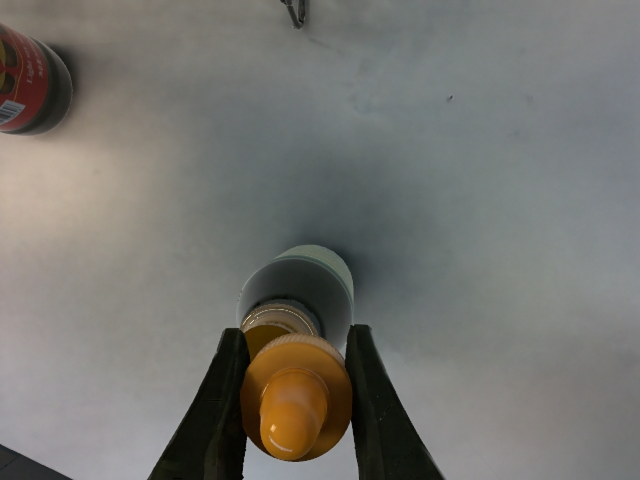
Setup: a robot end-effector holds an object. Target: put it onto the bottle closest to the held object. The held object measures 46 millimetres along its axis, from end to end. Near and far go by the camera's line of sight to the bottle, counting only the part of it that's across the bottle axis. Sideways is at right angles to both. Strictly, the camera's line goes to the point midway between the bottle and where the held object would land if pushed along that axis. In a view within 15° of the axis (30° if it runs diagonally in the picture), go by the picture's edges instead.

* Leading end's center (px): (299, 385)
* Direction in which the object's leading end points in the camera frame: [0.01, 0.10, 0.99]
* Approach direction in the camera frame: [0.07, -0.07, 1.00]
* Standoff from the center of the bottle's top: 14 mm
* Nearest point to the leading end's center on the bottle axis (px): (259, 378)
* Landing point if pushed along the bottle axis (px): (304, 368)
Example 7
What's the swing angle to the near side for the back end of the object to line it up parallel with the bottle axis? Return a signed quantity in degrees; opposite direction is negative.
-10
